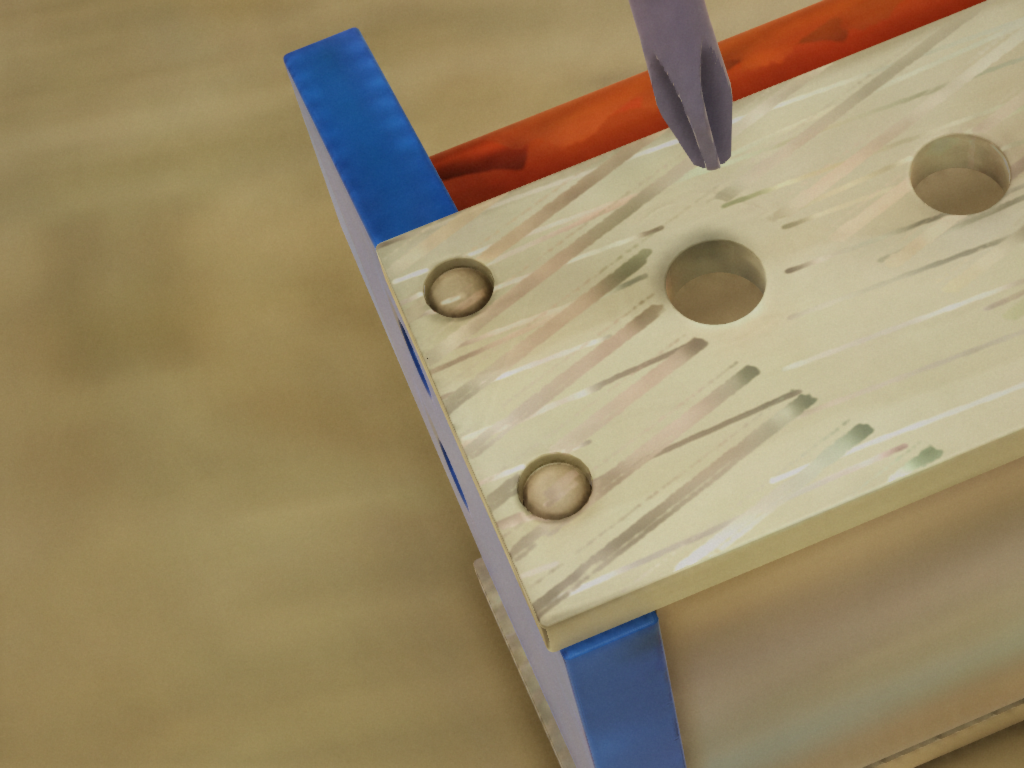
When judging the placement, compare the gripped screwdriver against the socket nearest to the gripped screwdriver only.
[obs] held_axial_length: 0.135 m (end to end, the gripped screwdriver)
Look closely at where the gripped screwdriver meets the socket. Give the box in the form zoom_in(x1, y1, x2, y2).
zoom_in(534, 0, 1024, 490)
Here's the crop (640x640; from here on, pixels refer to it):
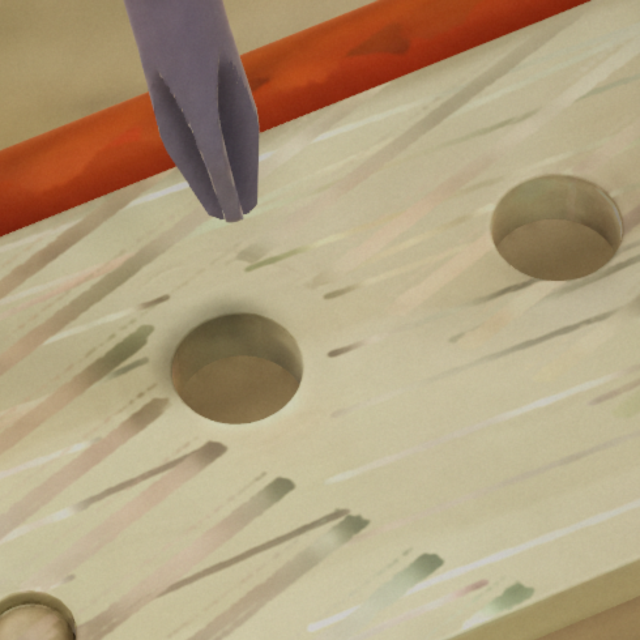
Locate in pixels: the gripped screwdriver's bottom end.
(234, 211)
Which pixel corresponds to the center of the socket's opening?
(237, 367)
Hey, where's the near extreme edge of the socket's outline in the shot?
(243, 423)
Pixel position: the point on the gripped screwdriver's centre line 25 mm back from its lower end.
(180, 27)
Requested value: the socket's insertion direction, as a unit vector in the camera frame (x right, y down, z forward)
[0.13, 0.50, 0.86]
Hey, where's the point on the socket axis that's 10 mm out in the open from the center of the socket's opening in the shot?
(231, 319)
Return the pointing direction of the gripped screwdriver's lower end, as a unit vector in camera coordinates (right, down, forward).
[0.27, 0.67, 0.69]
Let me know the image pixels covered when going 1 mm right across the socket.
8.9
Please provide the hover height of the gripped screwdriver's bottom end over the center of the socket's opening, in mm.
27 mm
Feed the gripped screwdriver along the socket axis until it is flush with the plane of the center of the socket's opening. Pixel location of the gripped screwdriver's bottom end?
(248, 349)
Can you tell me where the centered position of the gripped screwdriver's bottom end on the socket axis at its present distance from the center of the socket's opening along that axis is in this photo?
(222, 229)
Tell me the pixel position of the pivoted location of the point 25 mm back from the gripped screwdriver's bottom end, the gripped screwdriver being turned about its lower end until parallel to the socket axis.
(218, 64)
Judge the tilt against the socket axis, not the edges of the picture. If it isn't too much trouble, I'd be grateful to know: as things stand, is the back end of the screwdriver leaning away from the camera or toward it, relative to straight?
Away
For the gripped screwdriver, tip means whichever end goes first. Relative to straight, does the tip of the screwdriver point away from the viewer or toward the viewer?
toward
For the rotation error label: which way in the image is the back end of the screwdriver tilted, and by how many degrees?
Left, 8°
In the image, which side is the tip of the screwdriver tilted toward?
Right
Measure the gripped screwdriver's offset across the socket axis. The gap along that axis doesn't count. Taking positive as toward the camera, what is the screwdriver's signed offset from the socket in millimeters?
-2 mm
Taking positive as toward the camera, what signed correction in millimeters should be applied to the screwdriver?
+2 mm
